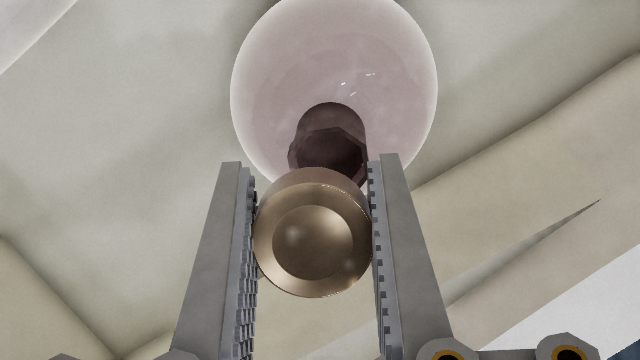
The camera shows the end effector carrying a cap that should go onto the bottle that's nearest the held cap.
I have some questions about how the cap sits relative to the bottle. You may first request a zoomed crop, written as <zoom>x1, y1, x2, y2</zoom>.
<zoom>200, 110, 430, 340</zoom>
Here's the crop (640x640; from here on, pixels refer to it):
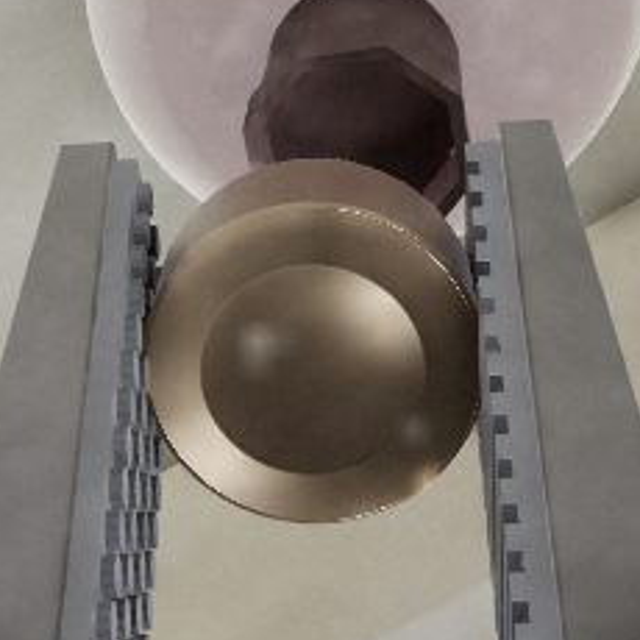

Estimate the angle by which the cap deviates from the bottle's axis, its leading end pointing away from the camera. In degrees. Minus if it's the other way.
+6

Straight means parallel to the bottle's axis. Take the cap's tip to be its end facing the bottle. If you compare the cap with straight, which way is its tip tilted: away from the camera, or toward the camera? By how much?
Away from the camera, 6 degrees

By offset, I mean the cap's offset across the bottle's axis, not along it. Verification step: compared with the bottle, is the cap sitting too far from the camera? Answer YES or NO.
YES

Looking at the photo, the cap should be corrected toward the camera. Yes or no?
Yes
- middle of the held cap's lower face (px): [317, 309]
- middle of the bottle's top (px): [358, 156]
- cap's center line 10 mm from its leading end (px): [314, 350]
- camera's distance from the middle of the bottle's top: 18.7 cm
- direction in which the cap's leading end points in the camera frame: [0.01, -0.29, 0.96]
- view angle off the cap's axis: 21 degrees
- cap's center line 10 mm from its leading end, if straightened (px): [312, 361]
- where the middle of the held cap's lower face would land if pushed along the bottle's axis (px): [326, 212]
